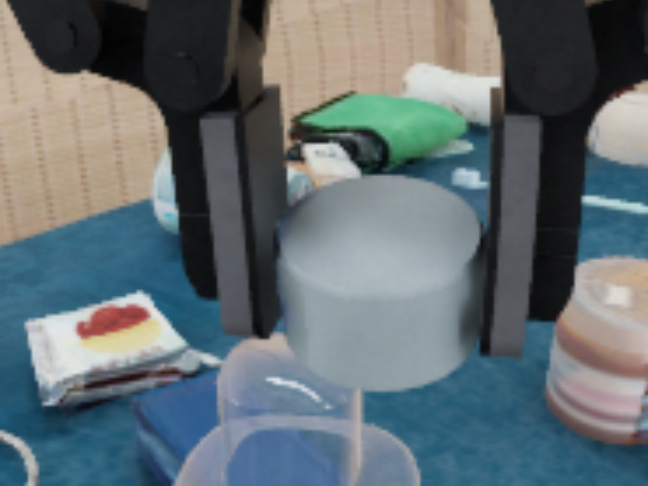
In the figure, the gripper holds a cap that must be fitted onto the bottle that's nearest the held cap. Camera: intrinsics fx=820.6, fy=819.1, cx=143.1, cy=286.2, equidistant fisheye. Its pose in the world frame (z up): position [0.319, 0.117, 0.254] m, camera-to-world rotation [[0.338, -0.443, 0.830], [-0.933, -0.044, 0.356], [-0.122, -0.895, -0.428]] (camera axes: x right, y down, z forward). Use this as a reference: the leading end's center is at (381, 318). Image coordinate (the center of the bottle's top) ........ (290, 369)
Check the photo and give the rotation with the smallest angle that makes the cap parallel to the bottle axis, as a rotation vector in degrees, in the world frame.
[0, 11, 0]
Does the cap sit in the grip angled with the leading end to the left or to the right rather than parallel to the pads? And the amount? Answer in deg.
Left, 1°
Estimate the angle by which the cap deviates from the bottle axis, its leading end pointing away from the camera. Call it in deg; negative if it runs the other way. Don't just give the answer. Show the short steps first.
If it were straight, the cap would be seen about 61° from end-on
It's seen about 50° from end-on
Its back end leans 61 - 50 = 11° nearer to the camera, so its leading end points further from the camera
Answer: +11
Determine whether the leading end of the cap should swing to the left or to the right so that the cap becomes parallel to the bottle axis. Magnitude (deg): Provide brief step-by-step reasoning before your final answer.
Leading end at (381, 318)
10 mm back along its center line: (380, 270)
If it were straight, that would be at (382, 264)
The difference has a component of 2.0 px to the left
At about 6.13 px/mm, that's 2.0 / 6.13 = 0.3 mm
Its back end leans asin(0.3 / 10) = 2° that way, so its leading end points to the right
Answer: Left, 2°
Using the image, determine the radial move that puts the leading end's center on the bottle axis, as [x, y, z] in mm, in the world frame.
[-0.1, 16.1, 0.0]
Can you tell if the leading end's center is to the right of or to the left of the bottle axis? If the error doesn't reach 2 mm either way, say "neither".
Right
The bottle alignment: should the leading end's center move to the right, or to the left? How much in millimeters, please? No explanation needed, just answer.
Left, 15.9 mm
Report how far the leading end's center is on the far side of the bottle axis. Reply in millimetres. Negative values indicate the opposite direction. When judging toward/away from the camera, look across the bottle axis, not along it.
-2.3
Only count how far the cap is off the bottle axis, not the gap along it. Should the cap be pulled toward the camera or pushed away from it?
pushed
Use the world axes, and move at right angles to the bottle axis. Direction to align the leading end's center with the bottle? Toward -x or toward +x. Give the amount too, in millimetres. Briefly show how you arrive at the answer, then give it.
Move to the right ≈ -15.9 mm, along [0.15, -0.99, 0.00]
Move further from the camera ≈ 2.3 mm, along [0.99, 0.15, 0.00]
x: -15.9 × 0.15 + 2.3 × 0.99 = -0.1 mm
Answer: -x, 0.1 mm
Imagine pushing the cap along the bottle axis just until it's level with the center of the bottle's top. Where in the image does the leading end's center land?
(380, 374)
